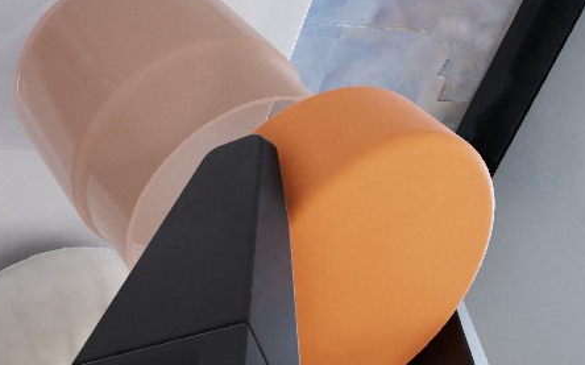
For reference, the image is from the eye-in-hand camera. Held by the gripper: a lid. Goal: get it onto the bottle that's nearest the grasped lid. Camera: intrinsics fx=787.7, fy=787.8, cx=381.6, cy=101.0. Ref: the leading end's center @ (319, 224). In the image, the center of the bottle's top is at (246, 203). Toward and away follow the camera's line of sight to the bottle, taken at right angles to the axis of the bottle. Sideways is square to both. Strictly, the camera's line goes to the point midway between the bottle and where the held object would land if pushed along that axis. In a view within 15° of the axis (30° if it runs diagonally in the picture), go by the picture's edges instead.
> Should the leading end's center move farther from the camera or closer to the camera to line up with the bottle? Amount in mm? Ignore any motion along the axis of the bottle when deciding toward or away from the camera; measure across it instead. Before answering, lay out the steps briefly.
Leading end at (319, 224), bottle at (246, 203)
Gap along the axis ≈ 15.1 mm
Pushed straight on, it lands at (275, 177)
Its miss has a component of 0.6 px closer to the camera
Scale that way ≈ 3.2 px/mm
Offset = 0.6 / 3.2 = 0.2 mm
Answer: 0.2 mm farther
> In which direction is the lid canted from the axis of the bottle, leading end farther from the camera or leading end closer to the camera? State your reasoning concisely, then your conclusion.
If it were straight, the lid would be seen about 57° from end-on
It's seen about 50° from end-on
Its rear end leans 57 - 50 = 7° closer to the camera, so its leading end points farther from the camera
Answer: farther
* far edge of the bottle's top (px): (295, 253)
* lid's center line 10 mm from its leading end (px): (351, 255)
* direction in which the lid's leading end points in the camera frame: [-0.60, -0.43, 0.67]
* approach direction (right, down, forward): [-0.62, -0.51, 0.59]
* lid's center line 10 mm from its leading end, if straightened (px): (352, 259)
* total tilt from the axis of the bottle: 7 degrees
